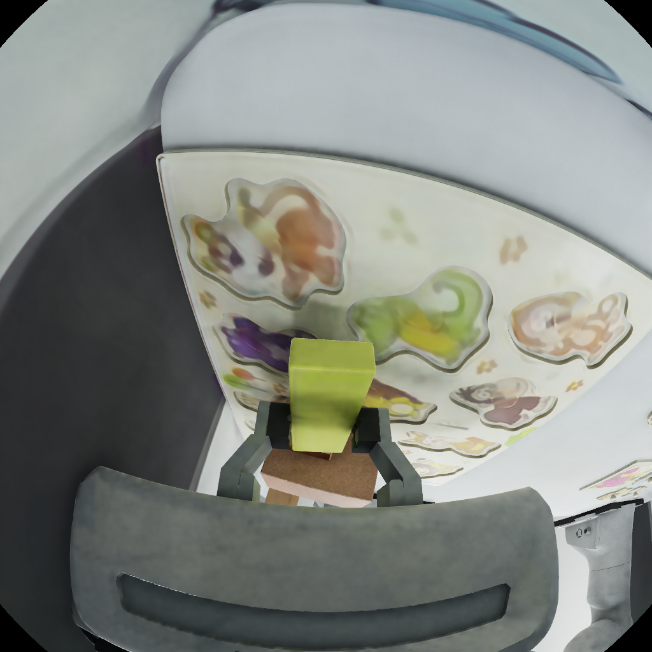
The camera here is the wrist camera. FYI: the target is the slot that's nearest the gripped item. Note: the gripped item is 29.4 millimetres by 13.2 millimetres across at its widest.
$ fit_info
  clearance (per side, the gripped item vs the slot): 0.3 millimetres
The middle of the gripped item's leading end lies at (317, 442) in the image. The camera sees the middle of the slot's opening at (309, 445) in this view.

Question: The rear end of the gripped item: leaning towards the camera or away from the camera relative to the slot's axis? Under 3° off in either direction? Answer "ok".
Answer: ok
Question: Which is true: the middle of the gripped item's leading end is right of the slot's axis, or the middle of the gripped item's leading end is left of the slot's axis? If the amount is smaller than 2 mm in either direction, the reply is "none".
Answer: right
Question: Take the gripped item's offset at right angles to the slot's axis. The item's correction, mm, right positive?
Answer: -4.4 mm
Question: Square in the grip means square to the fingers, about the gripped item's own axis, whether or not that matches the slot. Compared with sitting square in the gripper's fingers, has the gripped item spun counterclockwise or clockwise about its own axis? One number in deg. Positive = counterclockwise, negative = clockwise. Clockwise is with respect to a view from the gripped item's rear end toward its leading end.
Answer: 1
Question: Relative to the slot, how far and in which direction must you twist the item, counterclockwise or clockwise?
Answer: Twist it 13° clockwise.
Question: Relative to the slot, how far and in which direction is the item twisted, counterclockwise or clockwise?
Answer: It's twisted 13° counterclockwise.
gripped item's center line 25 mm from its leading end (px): (320, 426)
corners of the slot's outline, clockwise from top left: (290, 429), (335, 441), (330, 460), (283, 448)
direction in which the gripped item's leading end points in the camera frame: [-0.08, 0.67, 0.74]
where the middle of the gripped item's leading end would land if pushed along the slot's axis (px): (316, 448)
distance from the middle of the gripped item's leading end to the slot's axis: 0.0047 m
